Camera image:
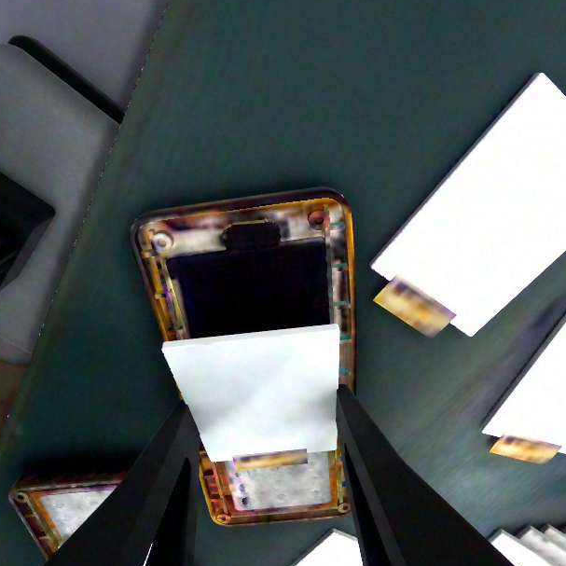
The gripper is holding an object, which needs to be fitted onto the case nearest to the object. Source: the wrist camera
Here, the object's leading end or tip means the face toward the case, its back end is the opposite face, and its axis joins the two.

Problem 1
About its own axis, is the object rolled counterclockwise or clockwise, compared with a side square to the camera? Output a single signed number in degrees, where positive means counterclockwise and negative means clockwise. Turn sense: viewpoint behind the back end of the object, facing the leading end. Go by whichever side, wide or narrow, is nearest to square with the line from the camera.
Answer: 5

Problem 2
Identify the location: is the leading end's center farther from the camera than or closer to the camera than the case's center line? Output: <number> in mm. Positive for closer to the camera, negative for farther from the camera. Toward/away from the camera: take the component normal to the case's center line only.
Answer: 7.1

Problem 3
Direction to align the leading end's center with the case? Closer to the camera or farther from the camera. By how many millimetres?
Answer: 7.1 mm farther

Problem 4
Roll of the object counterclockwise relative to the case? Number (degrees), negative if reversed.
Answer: -1

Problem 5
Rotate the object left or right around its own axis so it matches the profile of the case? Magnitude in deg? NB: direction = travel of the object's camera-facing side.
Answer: 1° left

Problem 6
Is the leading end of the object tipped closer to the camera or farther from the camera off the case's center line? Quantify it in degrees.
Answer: 15° closer

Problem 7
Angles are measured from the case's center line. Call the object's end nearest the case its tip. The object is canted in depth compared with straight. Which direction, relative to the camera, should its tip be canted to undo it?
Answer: Away from the camera

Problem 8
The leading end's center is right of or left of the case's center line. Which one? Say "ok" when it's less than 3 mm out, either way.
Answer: ok

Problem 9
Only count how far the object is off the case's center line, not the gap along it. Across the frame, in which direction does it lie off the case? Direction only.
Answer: left
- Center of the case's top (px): (267, 398)
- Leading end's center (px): (263, 400)
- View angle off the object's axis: 57°
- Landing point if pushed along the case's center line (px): (263, 380)
